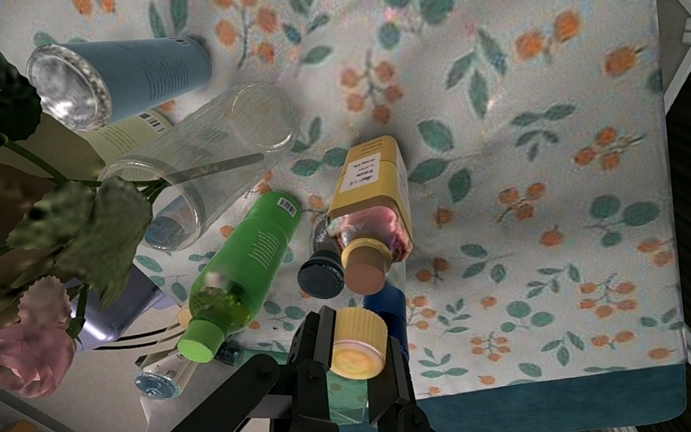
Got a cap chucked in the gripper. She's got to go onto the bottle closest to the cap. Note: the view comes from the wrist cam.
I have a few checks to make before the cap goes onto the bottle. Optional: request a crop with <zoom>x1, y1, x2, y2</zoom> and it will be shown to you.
<zoom>270, 230, 440, 400</zoom>
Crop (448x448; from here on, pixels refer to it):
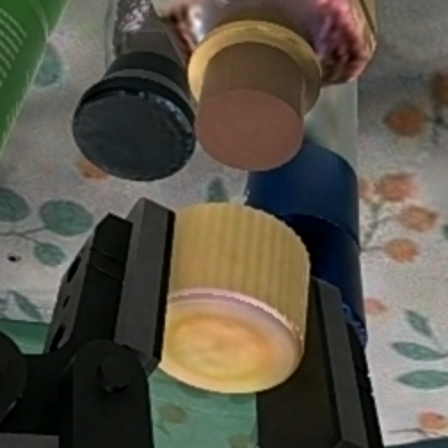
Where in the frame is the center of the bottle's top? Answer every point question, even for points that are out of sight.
(248, 131)
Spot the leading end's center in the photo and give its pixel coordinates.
(230, 256)
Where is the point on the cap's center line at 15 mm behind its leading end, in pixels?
(220, 324)
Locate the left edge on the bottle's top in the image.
(193, 123)
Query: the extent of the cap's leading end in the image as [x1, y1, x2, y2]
[154, 201, 309, 305]
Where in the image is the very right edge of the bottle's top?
(303, 139)
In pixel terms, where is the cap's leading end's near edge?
(237, 202)
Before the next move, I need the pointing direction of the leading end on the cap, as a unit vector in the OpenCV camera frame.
[0.16, -0.53, 0.83]
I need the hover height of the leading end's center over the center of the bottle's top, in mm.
38.6 mm
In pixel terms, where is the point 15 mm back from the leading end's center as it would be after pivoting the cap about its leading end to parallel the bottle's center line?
(222, 324)
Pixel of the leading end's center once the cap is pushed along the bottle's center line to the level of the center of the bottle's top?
(247, 121)
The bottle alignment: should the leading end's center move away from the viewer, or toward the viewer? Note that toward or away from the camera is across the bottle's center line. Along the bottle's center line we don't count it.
away
